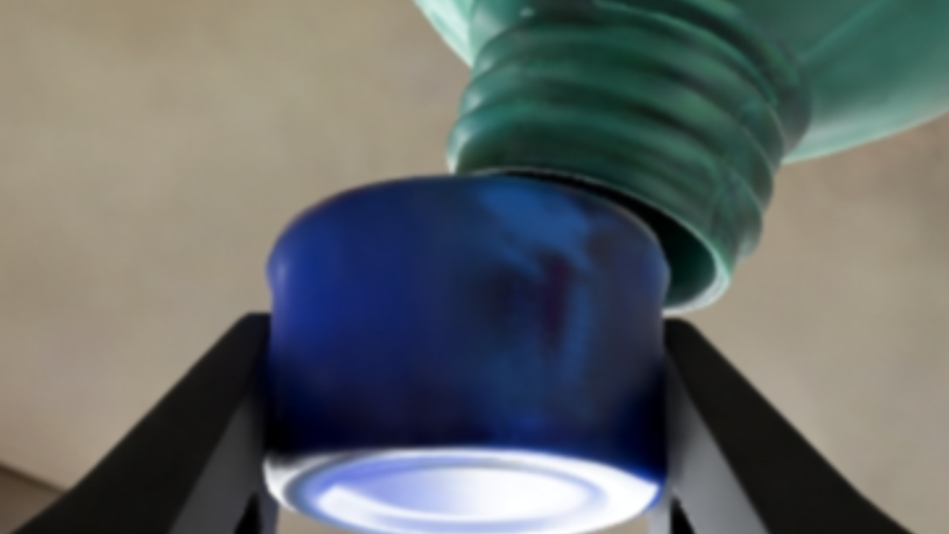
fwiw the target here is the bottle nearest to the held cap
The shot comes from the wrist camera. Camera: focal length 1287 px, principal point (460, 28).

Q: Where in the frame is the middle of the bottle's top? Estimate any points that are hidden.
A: (584, 244)
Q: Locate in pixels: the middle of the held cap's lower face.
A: (467, 262)
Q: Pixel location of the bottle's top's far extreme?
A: (561, 297)
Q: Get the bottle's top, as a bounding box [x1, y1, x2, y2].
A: [445, 163, 731, 314]
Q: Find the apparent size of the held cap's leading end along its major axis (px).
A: 397
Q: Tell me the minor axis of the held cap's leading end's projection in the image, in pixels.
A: 161
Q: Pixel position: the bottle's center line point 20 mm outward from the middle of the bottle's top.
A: (520, 453)
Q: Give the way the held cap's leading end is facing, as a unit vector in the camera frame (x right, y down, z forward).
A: [0.02, -0.83, 0.56]
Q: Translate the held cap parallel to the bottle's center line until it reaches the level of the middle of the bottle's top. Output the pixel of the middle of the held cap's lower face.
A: (491, 196)
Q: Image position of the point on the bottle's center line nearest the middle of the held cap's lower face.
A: (563, 311)
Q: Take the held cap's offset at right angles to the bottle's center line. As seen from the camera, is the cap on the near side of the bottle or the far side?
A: near
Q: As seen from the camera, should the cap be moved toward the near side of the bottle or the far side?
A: far
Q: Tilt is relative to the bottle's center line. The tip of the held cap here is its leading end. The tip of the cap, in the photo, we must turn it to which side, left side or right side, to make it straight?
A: right
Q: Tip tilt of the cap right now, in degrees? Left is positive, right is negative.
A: +18°
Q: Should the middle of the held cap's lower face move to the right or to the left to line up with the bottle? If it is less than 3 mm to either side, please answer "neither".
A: right
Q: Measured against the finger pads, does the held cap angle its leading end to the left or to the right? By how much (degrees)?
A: 0°
